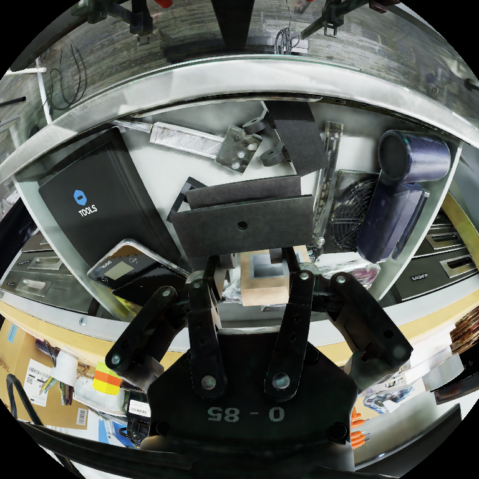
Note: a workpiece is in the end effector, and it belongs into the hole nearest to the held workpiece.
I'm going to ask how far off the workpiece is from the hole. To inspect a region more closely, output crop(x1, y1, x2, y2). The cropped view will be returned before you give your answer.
crop(160, 180, 370, 390)
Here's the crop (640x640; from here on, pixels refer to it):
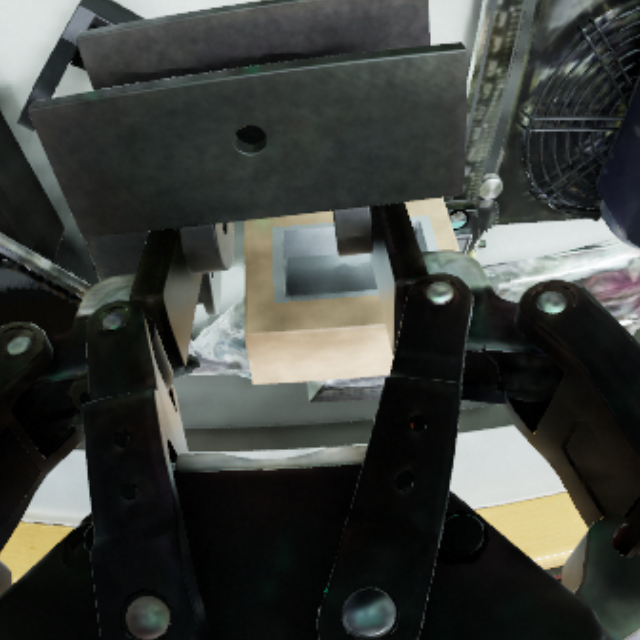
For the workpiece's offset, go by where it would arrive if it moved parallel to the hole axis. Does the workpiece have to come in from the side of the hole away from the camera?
No
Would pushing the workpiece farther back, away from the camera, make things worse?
No
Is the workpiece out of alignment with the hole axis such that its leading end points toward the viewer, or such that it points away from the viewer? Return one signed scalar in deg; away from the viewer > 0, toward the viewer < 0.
-4
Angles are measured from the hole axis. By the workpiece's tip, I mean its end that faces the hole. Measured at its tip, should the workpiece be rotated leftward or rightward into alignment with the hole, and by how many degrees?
Leftward, 5°
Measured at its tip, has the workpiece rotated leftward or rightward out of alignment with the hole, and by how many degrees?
Rightward, 5°
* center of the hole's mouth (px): (356, 256)
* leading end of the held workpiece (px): (285, 250)
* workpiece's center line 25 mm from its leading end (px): (269, 169)
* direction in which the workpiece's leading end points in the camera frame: [0.18, 0.77, 0.61]
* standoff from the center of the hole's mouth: 28 mm
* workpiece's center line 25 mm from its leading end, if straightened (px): (279, 173)
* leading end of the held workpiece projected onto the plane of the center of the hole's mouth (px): (289, 317)
